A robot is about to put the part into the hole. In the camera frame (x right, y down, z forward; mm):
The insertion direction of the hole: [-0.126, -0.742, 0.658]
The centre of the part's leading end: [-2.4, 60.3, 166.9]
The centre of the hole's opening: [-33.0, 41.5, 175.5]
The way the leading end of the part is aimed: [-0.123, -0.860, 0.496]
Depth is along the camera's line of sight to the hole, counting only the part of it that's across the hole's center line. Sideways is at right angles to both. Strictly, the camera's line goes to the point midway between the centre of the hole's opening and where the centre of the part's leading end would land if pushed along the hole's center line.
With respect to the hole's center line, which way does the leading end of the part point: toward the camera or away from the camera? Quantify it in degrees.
toward, 11°
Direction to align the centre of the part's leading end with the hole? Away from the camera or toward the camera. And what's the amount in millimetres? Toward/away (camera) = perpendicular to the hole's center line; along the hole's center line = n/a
toward, 4.6 mm
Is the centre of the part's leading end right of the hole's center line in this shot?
yes
